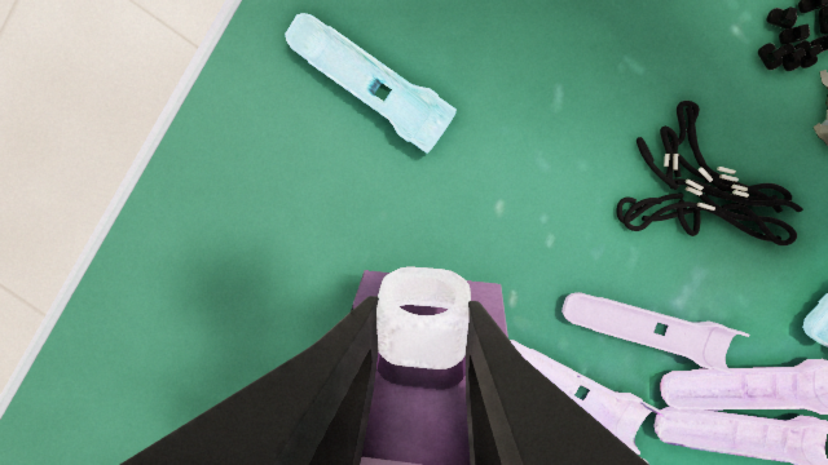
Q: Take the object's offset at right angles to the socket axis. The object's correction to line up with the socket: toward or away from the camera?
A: Away
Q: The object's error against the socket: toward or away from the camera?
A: Toward
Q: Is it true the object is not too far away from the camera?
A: Yes
